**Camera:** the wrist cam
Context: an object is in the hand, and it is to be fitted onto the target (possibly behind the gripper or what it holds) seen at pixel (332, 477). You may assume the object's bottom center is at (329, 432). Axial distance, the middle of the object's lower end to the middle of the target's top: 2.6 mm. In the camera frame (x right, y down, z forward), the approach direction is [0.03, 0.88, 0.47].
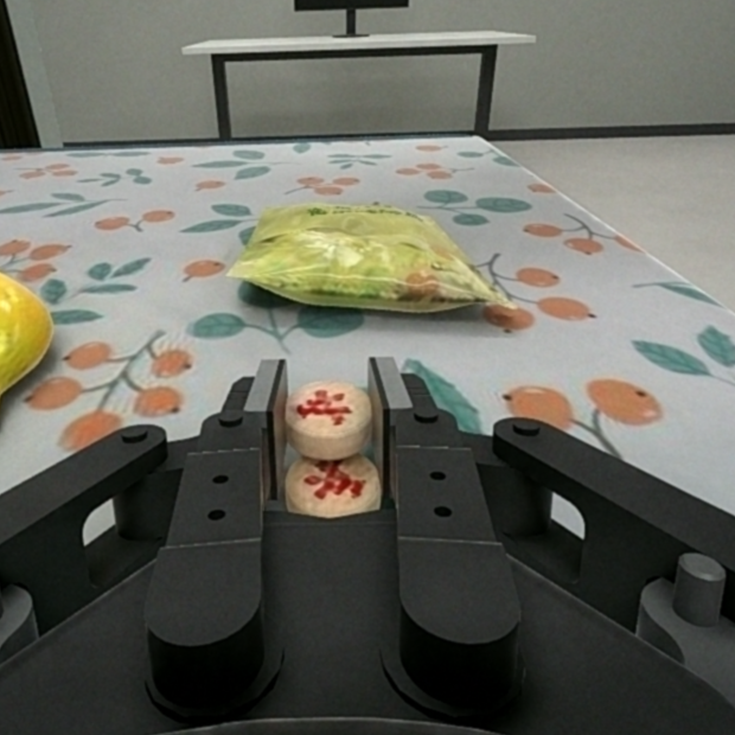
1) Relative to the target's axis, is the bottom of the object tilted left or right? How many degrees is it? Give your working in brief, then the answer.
Bottom at (329, 432)
10 mm back along its center line: (328, 403)
If it were straight, that would be at (328, 403)
The difference has a component of 0.4 px left
At about 3.69 px/mm, that's 0.4 / 3.69 = 0.1 mm
Its tail end leans asin(0.1 / 10) = 1° that way, so its bottom points right
=> 1° right

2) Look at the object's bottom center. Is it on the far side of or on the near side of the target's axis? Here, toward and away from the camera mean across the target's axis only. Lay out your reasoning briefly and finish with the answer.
Bottom at (329, 432), target at (332, 477)
Gap along the axis ≈ 2.6 mm
Pushed straight on, it lands at (329, 439)
Its miss has a component of 37.7 px to the far side
Scale that way ≈ 2.58 px/mm
Offset = 37.7 / 2.58 = 14.6 mm
=> far side

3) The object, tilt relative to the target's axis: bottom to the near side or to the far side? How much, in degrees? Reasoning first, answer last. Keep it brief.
If it were straight, the object would be seen about 50° from end-on
It's seen about 51° from end-on
Its tail end leans 51 - 50 = 1° to the far side, so its bottom points to the near side
=> 1° to the near side

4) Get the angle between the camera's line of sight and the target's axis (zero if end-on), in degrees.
46
